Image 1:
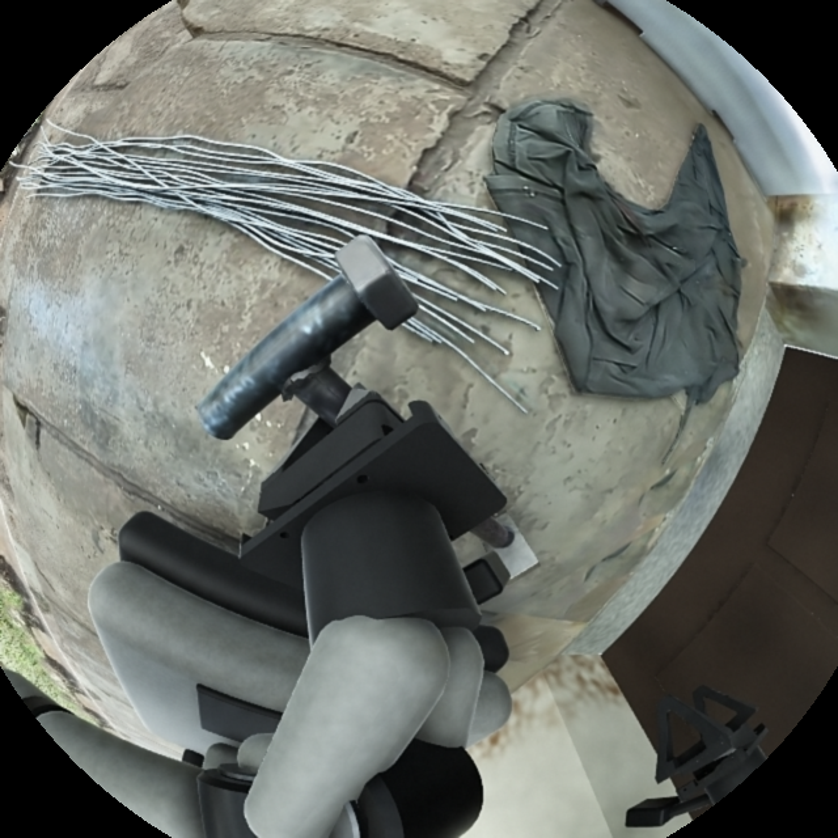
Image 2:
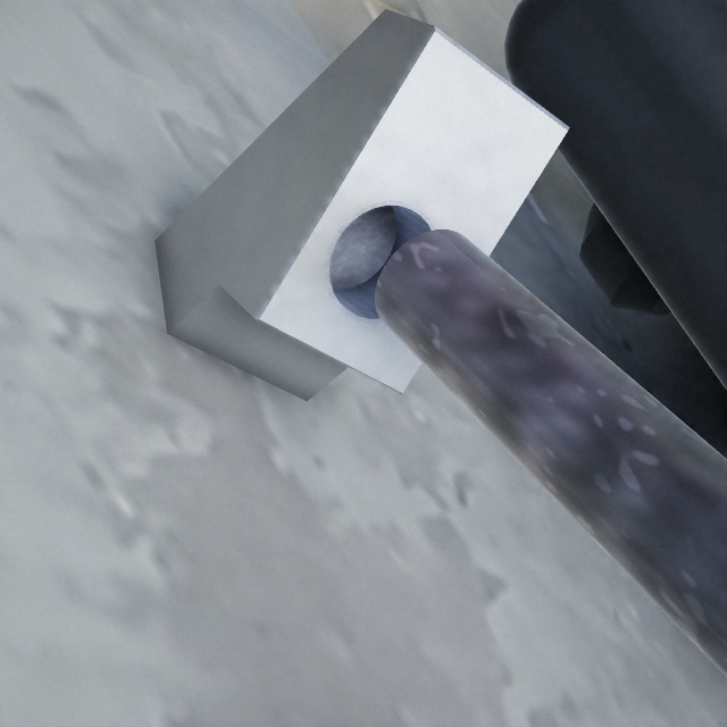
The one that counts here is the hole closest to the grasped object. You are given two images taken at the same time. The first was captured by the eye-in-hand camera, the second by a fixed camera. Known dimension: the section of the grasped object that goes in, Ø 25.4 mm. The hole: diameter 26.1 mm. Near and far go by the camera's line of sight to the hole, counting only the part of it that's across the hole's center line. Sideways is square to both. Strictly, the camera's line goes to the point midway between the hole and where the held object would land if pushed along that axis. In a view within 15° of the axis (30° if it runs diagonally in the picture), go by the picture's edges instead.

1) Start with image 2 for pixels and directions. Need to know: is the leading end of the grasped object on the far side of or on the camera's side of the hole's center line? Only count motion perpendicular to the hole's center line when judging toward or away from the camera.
Far side
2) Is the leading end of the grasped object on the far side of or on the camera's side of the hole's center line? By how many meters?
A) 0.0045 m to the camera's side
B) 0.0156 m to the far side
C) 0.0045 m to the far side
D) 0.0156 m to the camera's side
C
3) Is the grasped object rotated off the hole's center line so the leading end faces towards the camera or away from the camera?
Towards
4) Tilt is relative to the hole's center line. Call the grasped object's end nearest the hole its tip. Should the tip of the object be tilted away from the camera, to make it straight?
Yes
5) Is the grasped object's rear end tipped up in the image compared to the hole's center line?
No
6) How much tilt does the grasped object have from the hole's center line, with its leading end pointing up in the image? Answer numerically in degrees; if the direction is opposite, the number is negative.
6
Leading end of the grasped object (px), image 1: [497, 537]
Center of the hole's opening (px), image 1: [502, 536]
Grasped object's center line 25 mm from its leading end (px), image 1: [489, 530]
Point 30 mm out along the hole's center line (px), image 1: [497, 528]
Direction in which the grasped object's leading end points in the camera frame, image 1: [0.55, 0.57, 0.61]
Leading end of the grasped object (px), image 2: [425, 281]
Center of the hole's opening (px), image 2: [383, 263]
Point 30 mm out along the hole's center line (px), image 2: [450, 310]
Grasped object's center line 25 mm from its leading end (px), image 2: [487, 340]
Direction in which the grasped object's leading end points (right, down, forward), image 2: [-0.46, -0.52, 0.72]
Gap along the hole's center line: 0.0105 m
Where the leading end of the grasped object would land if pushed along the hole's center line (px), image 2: [402, 265]
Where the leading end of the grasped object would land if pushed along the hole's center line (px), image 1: [499, 540]
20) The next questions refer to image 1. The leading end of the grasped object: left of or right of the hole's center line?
Left
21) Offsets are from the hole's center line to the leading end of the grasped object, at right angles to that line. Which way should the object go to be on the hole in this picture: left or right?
right
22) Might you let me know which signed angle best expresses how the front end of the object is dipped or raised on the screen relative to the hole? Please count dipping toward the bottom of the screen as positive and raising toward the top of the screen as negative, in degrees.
+3°
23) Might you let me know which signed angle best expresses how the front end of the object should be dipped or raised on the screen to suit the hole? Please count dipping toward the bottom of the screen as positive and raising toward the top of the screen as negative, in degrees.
-3°
